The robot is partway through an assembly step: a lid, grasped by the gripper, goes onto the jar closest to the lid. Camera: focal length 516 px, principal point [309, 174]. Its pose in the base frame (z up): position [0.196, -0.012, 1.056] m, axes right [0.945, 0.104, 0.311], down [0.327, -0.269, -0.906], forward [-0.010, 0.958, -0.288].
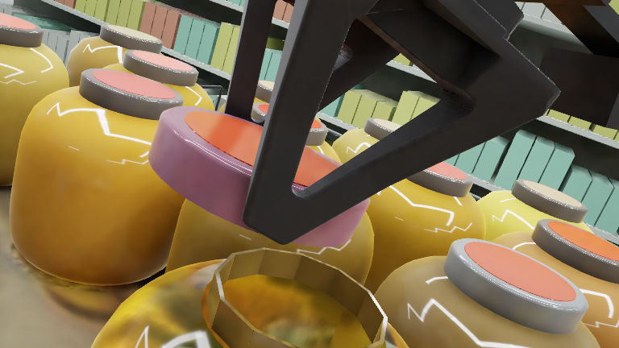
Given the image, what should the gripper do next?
Swing the lid's back end 5 degrees left and 4 degrees toward the camera, pivoting on its bottom. Move the lid 27 mm right and 4 mm toward the camera. Then push it straight on.

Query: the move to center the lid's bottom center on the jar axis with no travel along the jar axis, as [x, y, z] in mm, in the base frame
[27.1, -3.4, 0.0]

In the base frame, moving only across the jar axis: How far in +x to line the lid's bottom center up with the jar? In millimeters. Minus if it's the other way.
+27

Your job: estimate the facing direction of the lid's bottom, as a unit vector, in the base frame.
[-0.09, -0.07, -0.99]

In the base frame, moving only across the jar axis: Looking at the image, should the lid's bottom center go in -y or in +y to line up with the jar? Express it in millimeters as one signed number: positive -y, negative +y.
+3

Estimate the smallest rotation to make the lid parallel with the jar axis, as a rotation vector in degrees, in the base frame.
[4, -5, 0]

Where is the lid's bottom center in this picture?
[254, 189]

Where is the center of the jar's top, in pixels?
[302, 294]

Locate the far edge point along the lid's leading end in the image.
[268, 167]

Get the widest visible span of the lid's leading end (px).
219

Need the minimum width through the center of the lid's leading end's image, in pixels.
66

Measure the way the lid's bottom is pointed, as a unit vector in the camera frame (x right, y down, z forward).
[-0.40, 0.89, 0.22]

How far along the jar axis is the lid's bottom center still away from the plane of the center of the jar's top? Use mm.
29 mm

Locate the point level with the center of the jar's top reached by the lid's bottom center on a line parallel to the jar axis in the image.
[231, 264]

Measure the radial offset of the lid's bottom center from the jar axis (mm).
27
